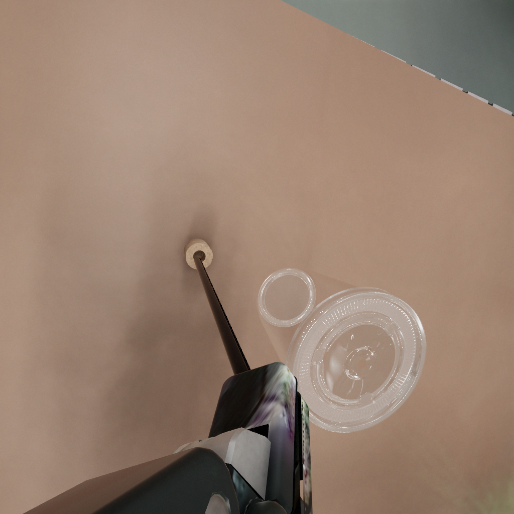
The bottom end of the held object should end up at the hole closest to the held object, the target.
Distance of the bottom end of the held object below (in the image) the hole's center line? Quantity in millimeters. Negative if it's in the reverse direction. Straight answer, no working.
-1.3

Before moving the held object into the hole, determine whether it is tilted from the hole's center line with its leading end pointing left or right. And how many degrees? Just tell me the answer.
0 degrees

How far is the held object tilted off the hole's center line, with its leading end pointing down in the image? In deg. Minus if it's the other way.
-1
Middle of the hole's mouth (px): (199, 256)
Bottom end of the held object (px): (197, 260)
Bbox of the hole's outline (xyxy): [193, 250, 205, 262]
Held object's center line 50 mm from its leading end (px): (204, 276)
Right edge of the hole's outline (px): (205, 256)

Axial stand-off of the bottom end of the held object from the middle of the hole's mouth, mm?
Hard to tell from nearly end-on: probably 9 to 39 mm. A side view would help.
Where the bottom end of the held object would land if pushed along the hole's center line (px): (195, 255)
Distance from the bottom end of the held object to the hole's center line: 3.9 mm
